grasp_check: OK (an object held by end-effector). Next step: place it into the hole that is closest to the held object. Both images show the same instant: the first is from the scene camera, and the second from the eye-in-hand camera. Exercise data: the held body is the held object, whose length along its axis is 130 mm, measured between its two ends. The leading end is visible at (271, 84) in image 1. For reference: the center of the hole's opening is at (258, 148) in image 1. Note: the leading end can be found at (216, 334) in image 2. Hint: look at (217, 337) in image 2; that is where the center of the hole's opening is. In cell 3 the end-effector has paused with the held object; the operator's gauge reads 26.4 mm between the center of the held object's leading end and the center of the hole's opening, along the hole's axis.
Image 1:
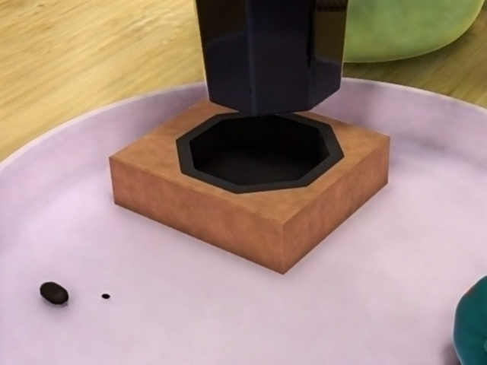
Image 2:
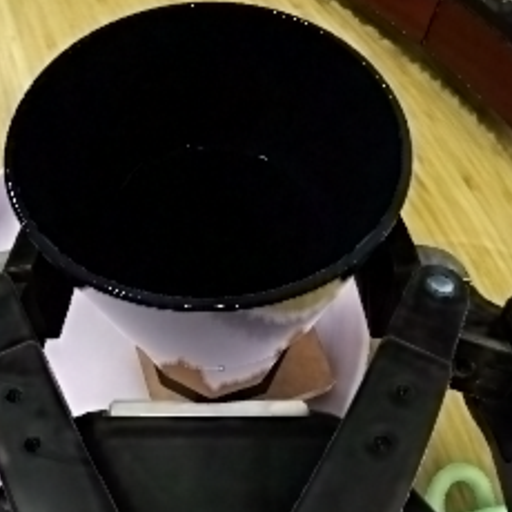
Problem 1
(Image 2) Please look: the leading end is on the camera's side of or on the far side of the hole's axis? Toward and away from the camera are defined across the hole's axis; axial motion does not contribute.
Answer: Camera's side
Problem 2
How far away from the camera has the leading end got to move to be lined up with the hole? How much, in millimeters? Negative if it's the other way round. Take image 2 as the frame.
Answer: 6.8
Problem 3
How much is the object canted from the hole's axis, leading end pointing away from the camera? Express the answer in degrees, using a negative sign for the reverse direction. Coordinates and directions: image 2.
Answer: -0.5
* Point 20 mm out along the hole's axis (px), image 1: (257, 103)
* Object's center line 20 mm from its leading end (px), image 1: (269, 37)
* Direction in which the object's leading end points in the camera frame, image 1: [0.04, 0.84, 0.54]
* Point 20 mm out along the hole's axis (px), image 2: (217, 324)
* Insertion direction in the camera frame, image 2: [0.10, 0.26, 0.96]
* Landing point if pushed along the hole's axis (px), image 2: (217, 351)
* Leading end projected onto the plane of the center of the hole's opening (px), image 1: (272, 143)
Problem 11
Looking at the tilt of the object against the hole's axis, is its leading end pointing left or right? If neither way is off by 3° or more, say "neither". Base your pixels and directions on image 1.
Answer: neither
